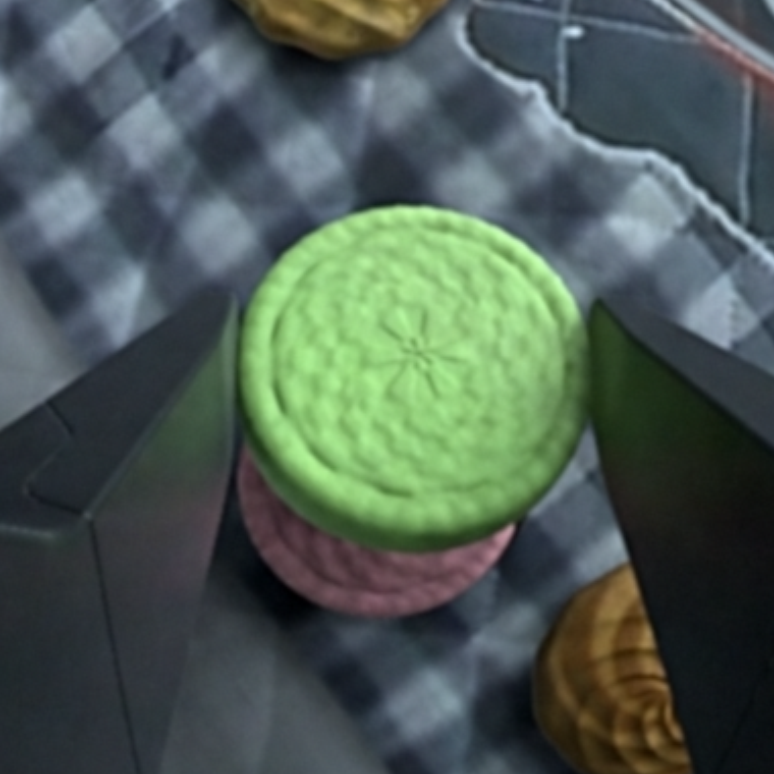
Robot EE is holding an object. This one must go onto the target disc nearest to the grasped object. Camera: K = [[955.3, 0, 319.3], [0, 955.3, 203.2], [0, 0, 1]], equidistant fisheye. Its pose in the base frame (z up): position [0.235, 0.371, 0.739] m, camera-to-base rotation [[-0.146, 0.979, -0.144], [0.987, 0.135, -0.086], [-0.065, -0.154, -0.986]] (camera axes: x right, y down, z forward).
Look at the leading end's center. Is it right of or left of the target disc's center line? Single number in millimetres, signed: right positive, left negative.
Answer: 3.6
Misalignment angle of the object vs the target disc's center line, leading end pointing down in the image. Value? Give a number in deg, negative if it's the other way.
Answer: 25.1
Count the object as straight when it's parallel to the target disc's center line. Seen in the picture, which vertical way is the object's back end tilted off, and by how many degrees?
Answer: Up, 25.1°
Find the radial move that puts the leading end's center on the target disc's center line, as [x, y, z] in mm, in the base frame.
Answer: [13.7, -1.6, 0.0]
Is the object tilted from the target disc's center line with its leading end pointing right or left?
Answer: Left
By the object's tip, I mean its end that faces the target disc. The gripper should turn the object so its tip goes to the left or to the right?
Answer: So the tip goes to the right.
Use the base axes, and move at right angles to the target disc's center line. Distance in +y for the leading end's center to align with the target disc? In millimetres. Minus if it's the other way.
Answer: -1.6
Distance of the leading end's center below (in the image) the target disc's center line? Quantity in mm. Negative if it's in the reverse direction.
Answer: -13.3
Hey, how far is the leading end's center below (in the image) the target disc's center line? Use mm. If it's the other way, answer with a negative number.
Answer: -13.3
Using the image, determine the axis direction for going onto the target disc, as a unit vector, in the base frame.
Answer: [0.00, 0.00, -1.00]
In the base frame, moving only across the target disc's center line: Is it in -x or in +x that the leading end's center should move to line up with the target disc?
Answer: +x
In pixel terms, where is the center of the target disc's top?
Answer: (380, 483)
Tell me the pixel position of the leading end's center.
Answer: (410, 388)
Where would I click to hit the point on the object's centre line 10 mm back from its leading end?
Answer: (418, 353)
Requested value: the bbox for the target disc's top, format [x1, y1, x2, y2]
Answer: [240, 342, 521, 617]
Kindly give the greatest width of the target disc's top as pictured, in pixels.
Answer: 282
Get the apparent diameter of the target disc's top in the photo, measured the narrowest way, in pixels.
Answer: 274
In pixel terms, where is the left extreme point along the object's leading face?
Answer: (238, 384)
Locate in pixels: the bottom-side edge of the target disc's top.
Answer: (379, 619)
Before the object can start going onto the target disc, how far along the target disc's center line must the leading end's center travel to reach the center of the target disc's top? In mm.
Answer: Unclear when looking along the axis: roughly 1 to 15 mm. A look from the side would help.
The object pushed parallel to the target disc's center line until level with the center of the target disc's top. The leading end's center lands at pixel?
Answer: (407, 385)
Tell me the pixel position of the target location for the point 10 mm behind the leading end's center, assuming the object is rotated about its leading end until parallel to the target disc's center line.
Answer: (412, 392)
